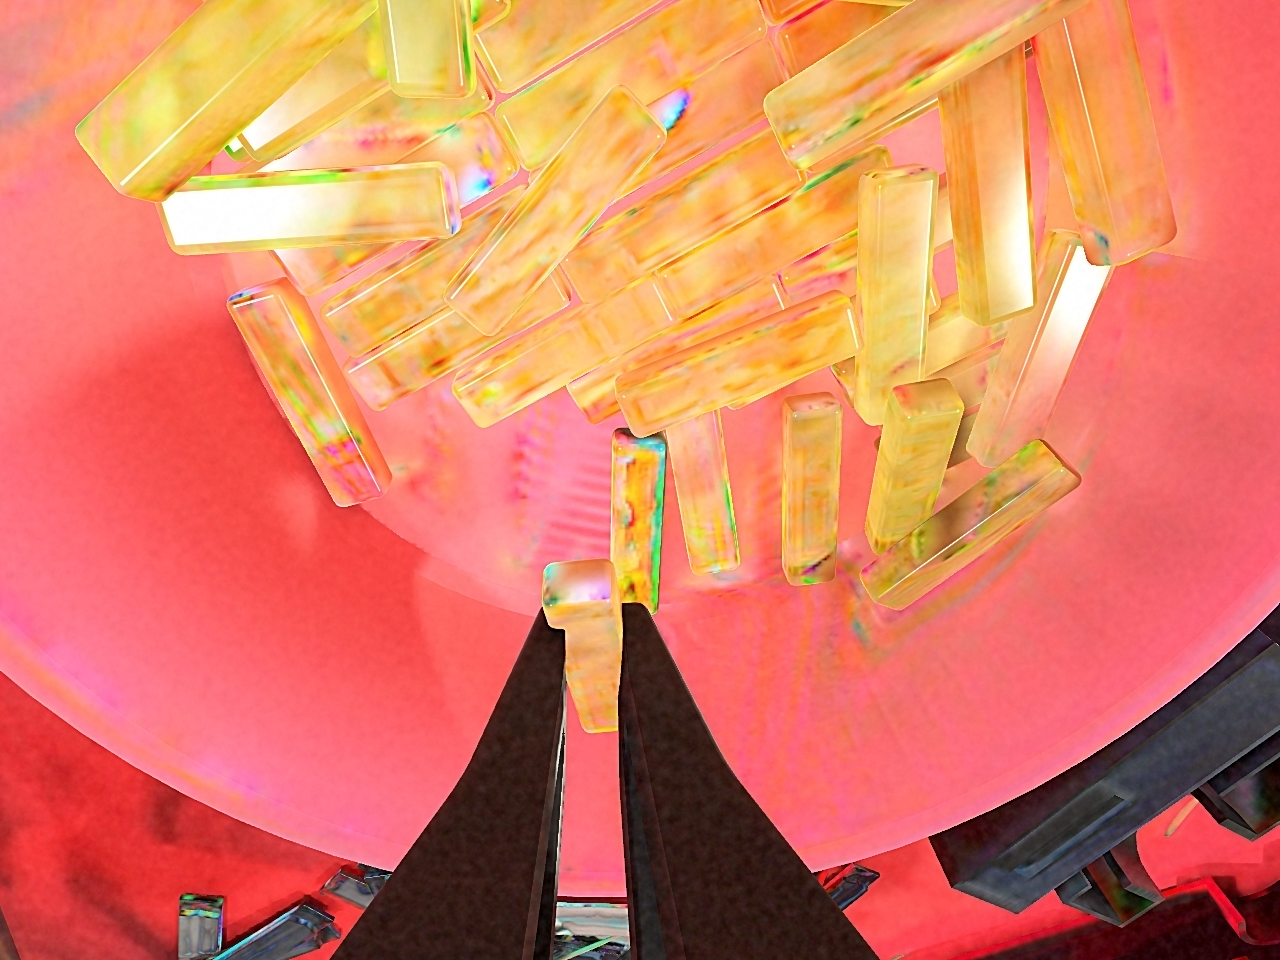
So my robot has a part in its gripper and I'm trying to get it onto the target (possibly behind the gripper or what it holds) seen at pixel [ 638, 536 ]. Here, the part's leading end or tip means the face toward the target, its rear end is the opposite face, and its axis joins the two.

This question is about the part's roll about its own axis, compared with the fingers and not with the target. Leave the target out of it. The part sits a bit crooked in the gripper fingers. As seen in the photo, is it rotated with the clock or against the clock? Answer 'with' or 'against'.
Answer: against

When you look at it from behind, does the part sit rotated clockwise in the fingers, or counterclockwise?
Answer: counterclockwise

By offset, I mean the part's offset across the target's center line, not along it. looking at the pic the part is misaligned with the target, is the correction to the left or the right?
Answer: to the right

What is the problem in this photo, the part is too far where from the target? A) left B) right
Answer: A

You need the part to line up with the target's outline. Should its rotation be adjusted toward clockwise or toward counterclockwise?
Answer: It should be adjusted toward clockwise.

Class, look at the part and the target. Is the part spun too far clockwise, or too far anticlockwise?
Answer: anticlockwise

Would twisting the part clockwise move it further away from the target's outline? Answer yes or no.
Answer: No

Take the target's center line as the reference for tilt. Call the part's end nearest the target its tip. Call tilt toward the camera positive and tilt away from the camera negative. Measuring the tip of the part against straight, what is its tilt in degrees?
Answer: +17.5°
